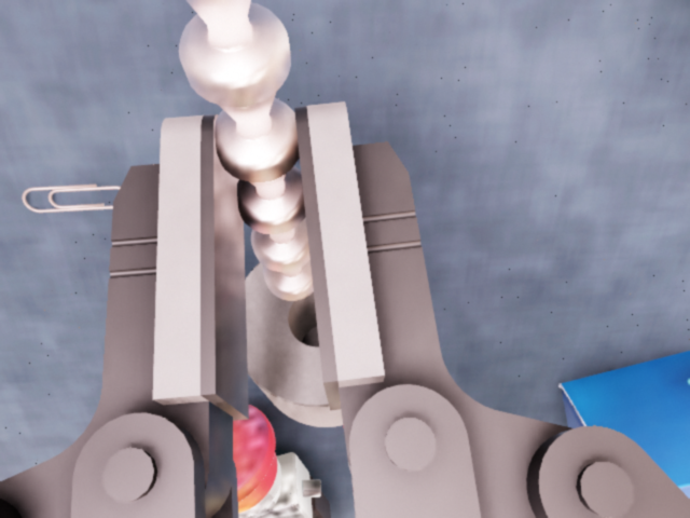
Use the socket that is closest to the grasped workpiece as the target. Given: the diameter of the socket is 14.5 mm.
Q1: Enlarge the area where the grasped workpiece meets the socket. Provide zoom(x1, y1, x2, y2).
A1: zoom(150, 140, 390, 380)
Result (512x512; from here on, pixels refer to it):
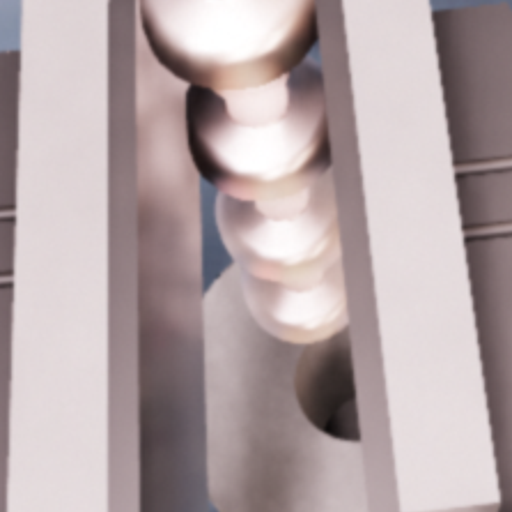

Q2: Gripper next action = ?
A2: Move the grasped workpiece 2.9 mm to the right and 2.6 mm nearer to the camera. Then push it straight in.
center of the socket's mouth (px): (358, 379)
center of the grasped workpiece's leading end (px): (305, 289)
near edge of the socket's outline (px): (374, 439)
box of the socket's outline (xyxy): [295, 318, 421, 441]
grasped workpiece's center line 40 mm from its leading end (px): (250, 76)
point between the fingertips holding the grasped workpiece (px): (250, 104)
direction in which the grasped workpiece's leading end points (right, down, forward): [0.02, 0.39, 0.92]
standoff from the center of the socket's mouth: 24.2 mm
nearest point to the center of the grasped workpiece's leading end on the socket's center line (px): (341, 305)
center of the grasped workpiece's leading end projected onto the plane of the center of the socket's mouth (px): (327, 364)
